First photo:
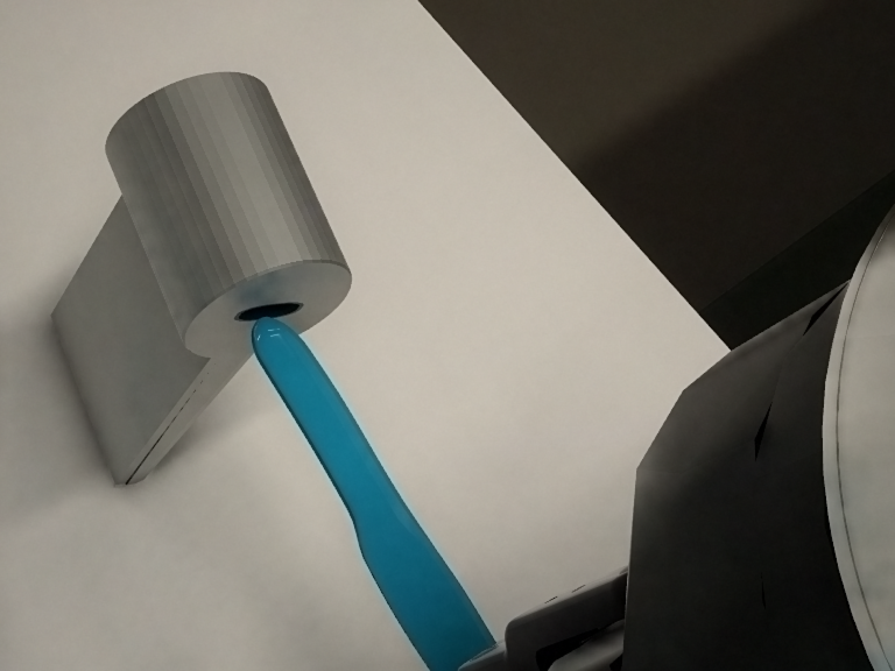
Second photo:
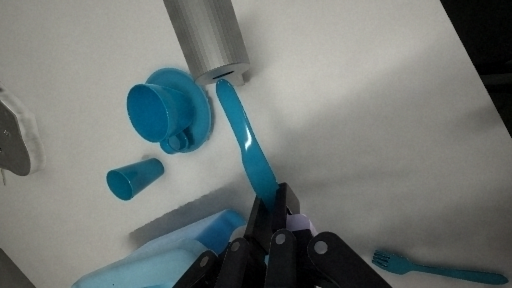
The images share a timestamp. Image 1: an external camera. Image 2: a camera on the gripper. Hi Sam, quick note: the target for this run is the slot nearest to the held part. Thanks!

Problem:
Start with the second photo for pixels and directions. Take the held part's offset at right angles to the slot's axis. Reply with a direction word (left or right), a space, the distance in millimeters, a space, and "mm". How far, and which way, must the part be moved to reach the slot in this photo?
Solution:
right 2.9 mm
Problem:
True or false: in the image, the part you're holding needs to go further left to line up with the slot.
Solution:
False
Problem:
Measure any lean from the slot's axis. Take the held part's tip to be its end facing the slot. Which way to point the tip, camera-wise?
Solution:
Toward the camera.
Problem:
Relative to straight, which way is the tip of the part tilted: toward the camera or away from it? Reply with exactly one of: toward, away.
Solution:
away
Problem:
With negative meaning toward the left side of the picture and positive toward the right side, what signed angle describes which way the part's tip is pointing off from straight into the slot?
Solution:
-5°
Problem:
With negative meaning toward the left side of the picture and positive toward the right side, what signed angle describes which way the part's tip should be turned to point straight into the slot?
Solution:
+5°
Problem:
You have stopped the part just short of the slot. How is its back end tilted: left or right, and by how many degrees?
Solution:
Right, 5°
